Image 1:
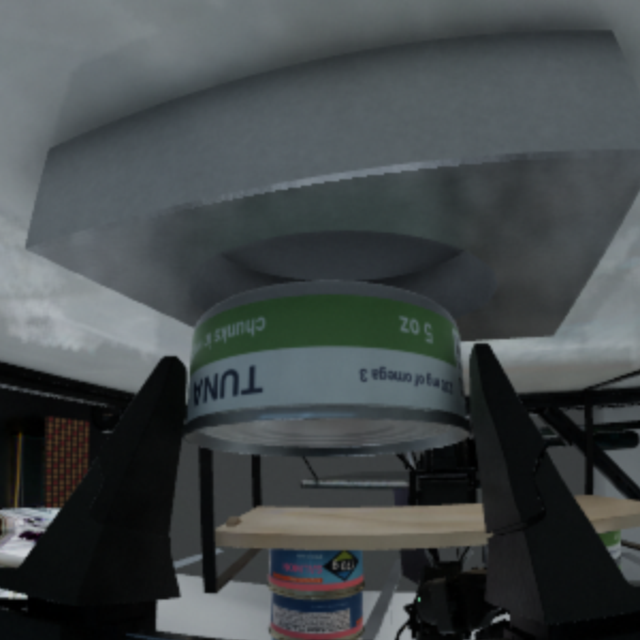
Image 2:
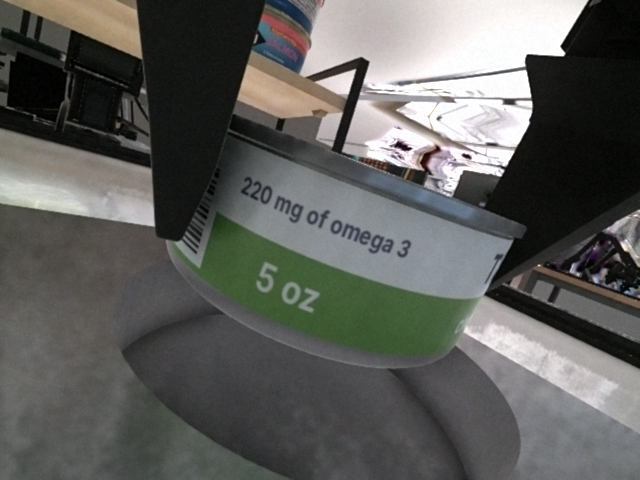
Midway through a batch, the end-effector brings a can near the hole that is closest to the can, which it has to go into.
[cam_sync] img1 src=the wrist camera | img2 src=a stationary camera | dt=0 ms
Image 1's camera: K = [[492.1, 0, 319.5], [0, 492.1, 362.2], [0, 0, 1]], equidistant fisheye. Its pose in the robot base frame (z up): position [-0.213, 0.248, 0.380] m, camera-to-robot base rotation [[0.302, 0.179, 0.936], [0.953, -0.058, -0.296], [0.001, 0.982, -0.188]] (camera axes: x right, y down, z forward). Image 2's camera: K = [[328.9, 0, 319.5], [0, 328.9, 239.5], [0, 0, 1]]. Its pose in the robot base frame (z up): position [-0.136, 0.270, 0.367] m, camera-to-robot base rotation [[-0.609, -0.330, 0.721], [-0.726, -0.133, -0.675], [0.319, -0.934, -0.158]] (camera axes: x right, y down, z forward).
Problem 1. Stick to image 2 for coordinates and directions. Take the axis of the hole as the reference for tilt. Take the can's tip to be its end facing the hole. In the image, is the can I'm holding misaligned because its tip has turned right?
No
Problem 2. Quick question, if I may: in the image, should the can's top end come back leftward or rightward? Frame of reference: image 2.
It should come back 2.4° leftward.
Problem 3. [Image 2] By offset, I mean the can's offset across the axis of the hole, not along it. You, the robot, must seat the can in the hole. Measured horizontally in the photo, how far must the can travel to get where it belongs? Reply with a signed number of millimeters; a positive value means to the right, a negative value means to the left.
+6 mm
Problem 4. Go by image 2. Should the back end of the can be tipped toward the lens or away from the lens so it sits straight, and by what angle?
Away from the lens, 5.2°
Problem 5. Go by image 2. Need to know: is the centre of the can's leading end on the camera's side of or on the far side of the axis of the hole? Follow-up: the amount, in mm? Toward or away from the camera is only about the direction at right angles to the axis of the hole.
21 mm to the far side
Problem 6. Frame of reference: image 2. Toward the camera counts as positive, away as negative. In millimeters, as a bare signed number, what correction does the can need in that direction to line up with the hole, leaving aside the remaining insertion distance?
21
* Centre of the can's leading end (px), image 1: (325, 333)
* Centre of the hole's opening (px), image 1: (342, 298)
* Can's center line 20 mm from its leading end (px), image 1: (326, 394)
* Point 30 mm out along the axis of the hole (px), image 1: (343, 406)
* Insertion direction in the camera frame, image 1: [0.00, -0.98, 0.19]
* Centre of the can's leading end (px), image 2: (313, 276)
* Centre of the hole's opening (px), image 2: (322, 323)
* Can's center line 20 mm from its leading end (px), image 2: (338, 213)
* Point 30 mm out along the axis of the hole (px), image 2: (365, 202)
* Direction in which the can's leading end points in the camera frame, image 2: [-0.35, 0.90, 0.25]
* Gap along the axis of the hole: 5 mm
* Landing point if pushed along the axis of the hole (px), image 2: (308, 290)
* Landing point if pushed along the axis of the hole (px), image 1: (325, 319)
